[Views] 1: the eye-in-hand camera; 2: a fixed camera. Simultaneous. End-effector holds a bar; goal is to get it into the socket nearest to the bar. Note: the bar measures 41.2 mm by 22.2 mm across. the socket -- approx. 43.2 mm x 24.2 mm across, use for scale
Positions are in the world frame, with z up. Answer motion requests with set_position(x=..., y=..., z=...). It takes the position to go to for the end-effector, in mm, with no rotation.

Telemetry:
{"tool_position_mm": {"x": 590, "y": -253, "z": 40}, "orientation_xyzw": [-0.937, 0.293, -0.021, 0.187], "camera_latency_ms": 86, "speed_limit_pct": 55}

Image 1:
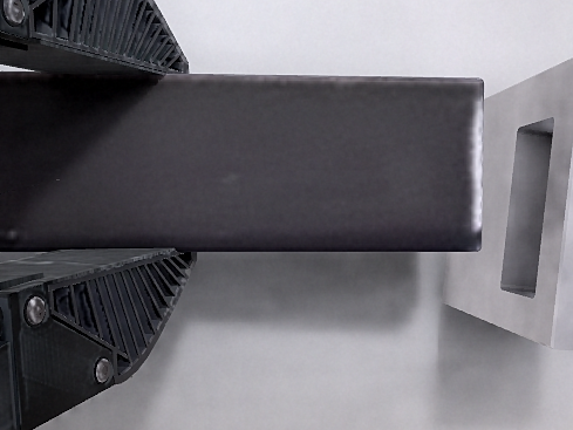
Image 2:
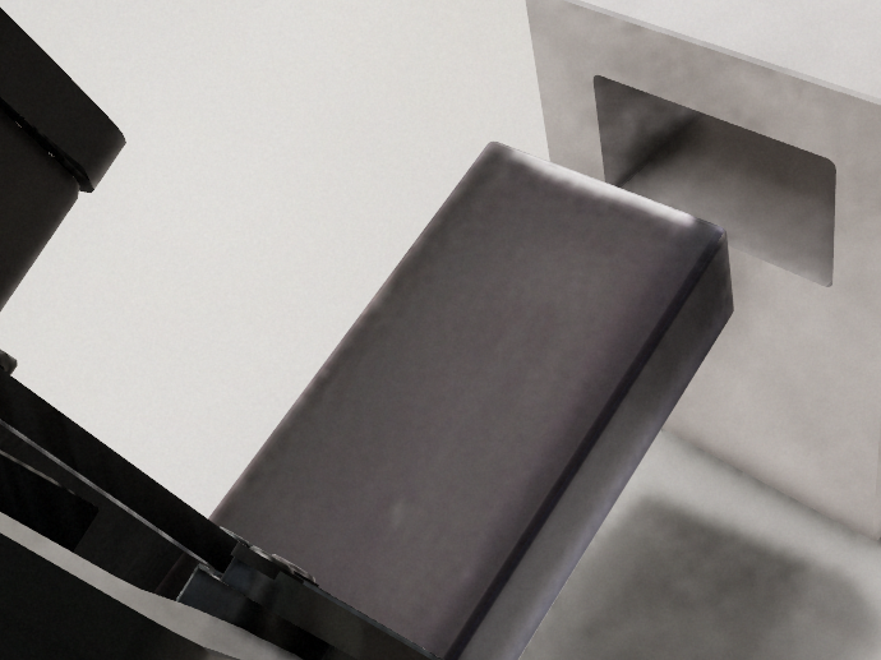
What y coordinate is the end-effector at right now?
-253

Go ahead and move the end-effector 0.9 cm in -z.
set_position(x=590, y=-253, z=31)

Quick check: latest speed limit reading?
55%
